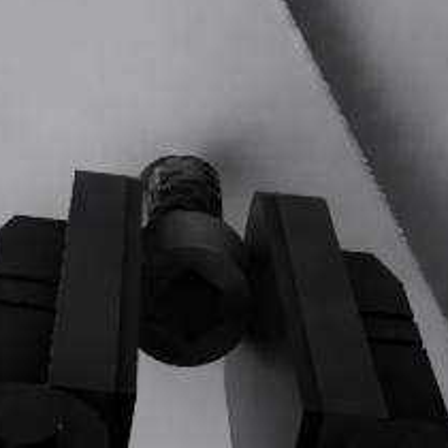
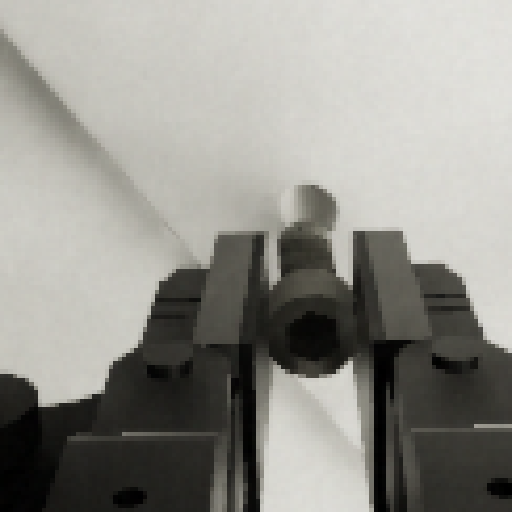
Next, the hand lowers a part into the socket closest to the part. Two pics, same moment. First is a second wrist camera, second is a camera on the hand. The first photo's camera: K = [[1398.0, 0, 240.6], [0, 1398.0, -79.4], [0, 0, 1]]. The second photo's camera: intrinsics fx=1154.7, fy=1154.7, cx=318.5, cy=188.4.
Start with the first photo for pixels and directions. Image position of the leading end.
(184, 186)
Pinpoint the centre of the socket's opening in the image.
(172, 193)
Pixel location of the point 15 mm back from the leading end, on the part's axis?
(186, 245)
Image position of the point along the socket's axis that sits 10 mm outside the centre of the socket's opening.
(195, 222)
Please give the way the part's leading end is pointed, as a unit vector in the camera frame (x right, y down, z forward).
[-0.05, -0.22, 0.97]
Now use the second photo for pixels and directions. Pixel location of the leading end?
(304, 244)
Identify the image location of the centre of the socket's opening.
(308, 209)
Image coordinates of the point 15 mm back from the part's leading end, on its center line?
(308, 290)
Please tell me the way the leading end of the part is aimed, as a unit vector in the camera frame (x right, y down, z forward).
[-0.05, -0.39, 0.92]
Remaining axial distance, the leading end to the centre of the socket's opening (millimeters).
6 mm
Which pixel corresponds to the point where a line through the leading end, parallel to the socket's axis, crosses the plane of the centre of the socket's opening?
(312, 224)
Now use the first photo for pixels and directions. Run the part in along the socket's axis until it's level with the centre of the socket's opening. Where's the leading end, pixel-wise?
(171, 170)
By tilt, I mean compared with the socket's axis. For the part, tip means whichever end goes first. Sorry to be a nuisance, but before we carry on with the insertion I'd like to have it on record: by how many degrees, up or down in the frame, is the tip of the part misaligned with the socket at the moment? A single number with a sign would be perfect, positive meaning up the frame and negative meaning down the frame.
+4°
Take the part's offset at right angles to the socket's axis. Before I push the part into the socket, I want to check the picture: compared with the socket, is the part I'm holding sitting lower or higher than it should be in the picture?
higher
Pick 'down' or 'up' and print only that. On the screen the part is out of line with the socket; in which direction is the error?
up
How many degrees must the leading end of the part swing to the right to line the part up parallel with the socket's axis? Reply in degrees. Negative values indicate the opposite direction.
-15
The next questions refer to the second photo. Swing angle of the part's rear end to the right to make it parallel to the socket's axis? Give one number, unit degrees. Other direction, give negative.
-11
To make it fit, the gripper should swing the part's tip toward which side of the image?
Right
